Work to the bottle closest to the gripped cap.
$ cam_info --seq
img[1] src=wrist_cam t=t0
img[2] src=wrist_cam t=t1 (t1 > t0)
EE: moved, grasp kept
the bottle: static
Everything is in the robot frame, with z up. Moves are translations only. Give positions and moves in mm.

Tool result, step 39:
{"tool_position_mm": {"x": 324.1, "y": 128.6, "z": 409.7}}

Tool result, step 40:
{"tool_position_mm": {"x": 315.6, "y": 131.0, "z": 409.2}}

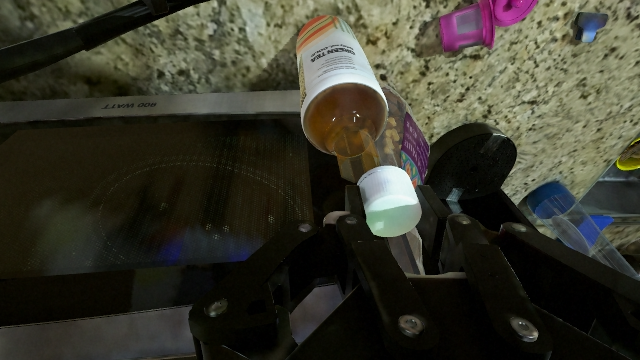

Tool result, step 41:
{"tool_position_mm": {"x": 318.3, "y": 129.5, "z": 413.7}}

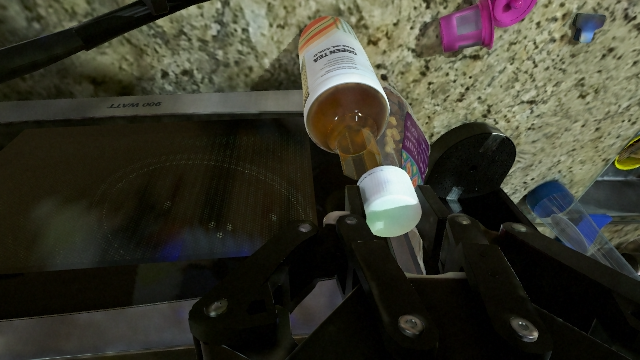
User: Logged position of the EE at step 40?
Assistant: {"x": 315.6, "y": 131.0, "z": 409.2}

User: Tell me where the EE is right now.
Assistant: {"x": 318.3, "y": 129.5, "z": 413.7}

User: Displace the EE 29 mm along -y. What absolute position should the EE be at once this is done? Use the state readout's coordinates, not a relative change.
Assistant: {"x": 318.3, "y": 100.5, "z": 413.7}
